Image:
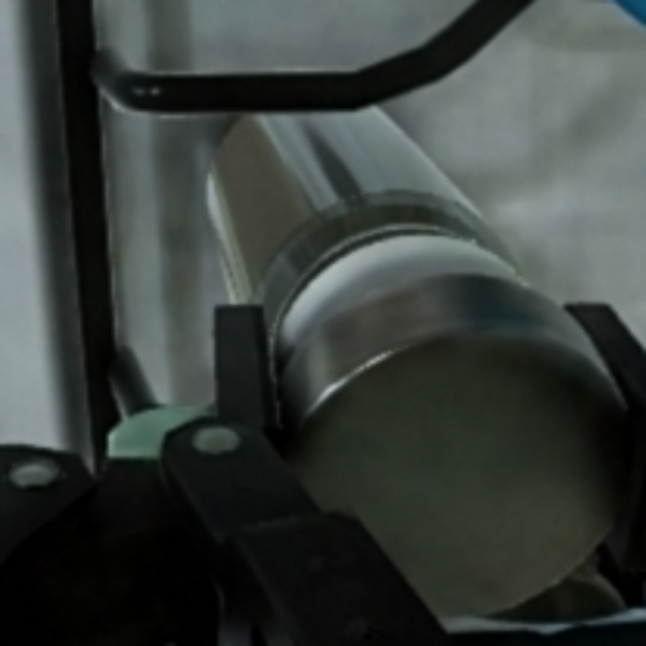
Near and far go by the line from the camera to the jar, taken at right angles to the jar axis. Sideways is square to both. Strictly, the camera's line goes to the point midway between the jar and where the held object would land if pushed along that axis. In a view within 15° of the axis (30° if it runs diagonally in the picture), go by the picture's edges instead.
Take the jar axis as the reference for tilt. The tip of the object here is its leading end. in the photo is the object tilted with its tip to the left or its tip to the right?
right

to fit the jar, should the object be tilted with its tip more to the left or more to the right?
left

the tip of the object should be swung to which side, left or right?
left

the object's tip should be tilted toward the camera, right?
no

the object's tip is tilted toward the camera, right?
yes
